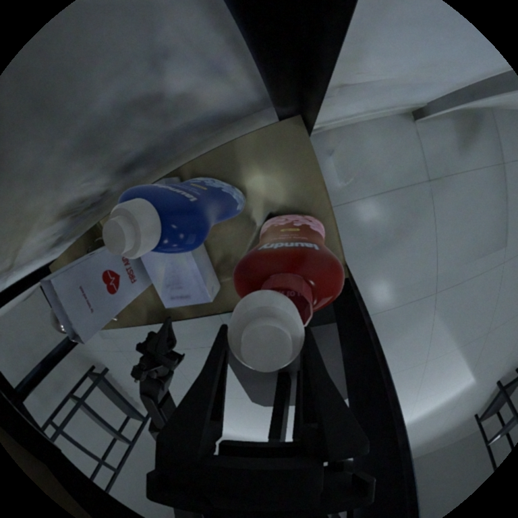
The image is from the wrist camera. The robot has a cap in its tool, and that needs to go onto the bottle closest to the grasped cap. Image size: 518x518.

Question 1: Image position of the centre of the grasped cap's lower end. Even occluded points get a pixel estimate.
[265, 325]
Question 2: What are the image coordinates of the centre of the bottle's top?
[284, 311]
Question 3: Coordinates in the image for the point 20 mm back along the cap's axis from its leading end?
[265, 338]
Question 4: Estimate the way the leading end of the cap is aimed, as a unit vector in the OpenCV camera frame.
[0.02, -0.08, 1.00]
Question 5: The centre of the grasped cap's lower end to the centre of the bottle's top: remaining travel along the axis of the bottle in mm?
16.2 mm
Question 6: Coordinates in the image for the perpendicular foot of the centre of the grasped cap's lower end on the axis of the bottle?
[282, 326]
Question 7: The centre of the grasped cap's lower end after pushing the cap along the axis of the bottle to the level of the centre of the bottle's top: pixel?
[269, 310]
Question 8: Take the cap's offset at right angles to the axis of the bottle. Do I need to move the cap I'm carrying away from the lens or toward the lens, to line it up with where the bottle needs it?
I need to move it toward the lens.
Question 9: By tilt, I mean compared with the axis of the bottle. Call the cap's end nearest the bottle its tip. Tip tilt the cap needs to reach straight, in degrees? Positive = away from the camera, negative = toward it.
-19°
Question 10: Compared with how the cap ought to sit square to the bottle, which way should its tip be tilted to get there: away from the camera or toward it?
Toward it
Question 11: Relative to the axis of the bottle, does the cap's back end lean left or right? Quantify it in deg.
6° right
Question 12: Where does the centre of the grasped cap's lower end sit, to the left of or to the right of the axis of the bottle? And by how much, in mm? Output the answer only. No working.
10.4 mm left
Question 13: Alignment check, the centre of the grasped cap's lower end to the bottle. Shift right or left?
right
